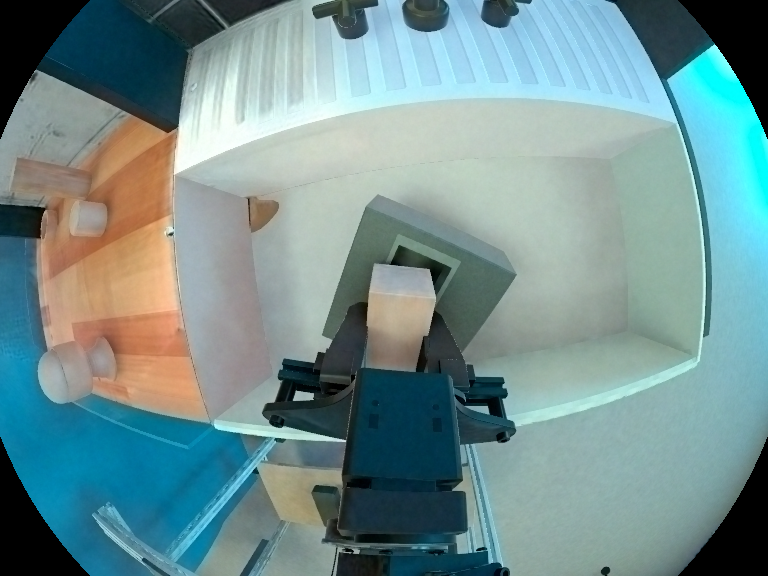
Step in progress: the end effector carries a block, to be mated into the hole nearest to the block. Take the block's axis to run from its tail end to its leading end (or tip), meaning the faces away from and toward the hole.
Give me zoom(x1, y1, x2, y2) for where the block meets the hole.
zoom(280, 180, 500, 400)
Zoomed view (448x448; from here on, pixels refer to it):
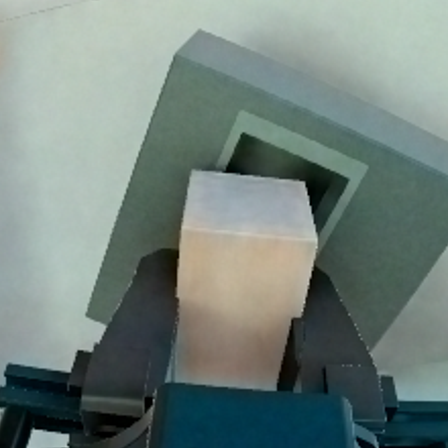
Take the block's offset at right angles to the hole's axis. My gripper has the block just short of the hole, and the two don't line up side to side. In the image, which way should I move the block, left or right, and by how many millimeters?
Right, 3 mm
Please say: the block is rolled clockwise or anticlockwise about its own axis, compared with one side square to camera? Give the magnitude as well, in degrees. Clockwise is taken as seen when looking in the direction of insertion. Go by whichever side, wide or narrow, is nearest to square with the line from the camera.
Clockwise, 6°
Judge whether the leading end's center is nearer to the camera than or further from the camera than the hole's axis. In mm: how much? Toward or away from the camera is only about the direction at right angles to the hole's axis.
Further, 7 mm
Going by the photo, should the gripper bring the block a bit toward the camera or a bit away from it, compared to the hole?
A bit toward the camera, 7 mm.
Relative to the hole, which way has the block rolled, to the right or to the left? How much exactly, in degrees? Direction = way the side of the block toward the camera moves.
Left, 16°
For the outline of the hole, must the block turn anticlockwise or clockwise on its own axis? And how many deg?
Clockwise, 16°
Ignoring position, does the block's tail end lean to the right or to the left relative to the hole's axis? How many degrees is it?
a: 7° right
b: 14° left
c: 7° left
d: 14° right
a
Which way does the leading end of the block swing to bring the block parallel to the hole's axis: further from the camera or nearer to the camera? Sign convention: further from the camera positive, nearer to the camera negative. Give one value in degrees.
-1
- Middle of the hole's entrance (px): (250, 248)
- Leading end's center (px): (235, 272)
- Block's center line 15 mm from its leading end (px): (234, 305)
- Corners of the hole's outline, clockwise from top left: (242, 131), (350, 178), (256, 341), (165, 305)
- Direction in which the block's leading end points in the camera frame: [0.04, -0.49, 0.87]
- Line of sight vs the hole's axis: 33°
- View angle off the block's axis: 35°
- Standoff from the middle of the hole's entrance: 3 mm
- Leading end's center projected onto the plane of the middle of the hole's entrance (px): (236, 265)
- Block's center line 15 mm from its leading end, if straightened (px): (228, 305)
